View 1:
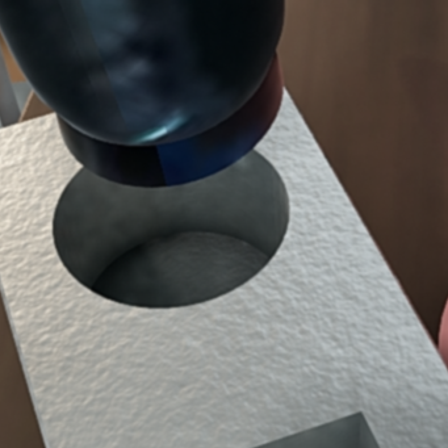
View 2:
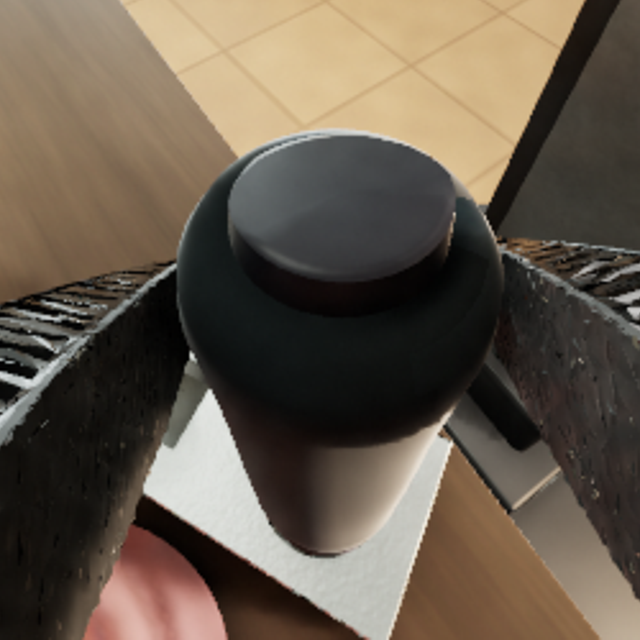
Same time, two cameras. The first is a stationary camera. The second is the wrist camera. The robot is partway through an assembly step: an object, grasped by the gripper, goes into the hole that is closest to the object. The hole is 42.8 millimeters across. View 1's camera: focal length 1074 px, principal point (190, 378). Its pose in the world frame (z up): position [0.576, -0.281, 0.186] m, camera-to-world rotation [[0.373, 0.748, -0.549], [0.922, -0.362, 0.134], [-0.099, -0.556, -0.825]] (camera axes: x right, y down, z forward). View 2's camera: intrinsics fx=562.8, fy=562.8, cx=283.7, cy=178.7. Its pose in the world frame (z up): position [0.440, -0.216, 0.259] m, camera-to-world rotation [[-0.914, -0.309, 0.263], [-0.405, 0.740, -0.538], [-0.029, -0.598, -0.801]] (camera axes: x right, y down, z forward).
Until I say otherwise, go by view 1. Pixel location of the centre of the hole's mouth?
(170, 213)
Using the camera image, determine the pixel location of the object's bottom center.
(170, 100)
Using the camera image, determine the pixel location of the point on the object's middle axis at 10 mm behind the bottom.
(158, 55)
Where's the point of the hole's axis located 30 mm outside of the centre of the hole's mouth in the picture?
(148, 83)
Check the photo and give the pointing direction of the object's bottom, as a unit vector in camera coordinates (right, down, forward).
[0.17, 0.47, 0.86]
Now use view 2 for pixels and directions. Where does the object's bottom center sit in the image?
(324, 484)
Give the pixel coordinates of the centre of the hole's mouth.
(322, 482)
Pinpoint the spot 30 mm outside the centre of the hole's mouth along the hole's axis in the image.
(324, 466)
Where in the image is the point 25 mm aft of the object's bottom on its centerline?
(326, 457)
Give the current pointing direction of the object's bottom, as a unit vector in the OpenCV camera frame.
[0.04, 0.69, 0.73]
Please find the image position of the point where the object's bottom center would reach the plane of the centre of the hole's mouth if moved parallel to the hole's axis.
(322, 496)
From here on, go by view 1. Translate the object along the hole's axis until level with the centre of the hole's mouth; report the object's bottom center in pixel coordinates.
(185, 200)
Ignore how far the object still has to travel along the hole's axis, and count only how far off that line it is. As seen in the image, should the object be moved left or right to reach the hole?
Left
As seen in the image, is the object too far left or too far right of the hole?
Too far right
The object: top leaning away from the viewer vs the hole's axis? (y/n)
no
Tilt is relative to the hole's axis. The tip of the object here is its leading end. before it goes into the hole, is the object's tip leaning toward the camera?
no
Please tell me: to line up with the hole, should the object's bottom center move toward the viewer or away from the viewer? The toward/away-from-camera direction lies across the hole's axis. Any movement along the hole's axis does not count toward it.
toward
